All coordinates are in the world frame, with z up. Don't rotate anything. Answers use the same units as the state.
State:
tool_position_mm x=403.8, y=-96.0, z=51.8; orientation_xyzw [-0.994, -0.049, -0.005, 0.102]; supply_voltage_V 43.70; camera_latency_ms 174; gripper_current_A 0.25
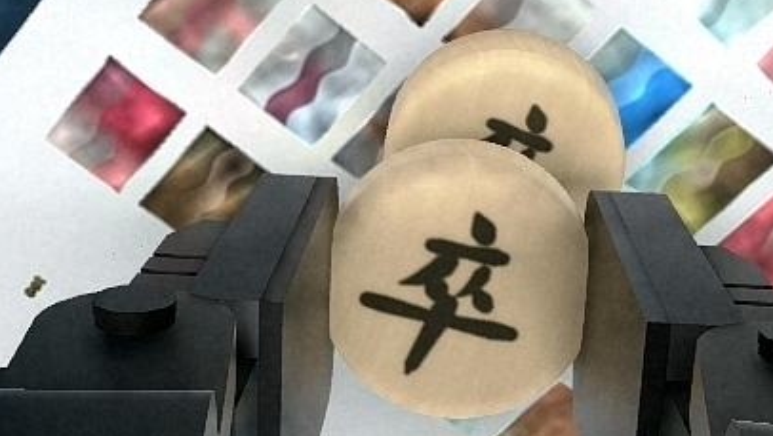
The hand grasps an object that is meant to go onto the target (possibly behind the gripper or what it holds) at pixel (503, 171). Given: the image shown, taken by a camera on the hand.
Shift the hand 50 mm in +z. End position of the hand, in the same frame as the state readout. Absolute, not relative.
x=403.8, y=-96.0, z=101.8
